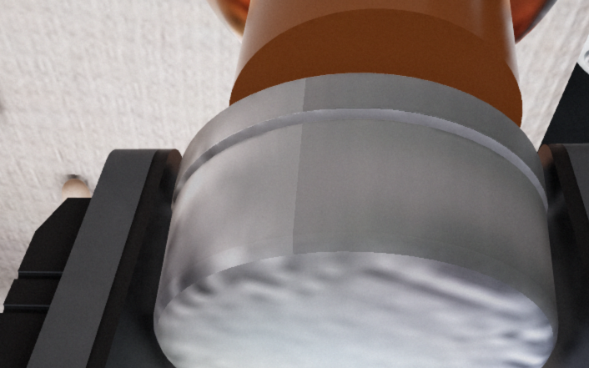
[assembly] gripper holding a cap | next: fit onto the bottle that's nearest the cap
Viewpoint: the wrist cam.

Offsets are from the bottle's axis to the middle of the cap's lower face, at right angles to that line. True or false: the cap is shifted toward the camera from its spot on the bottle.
False
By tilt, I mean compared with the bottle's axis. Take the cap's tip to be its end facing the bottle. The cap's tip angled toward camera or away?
toward
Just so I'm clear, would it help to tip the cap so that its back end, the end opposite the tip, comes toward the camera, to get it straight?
Yes
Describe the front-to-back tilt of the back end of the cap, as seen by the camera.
Leaning away from the camera
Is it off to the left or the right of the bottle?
left
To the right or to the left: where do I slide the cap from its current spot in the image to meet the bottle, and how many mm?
To the right, 1.7 mm
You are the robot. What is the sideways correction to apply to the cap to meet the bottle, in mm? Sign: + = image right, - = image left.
+1.7 mm
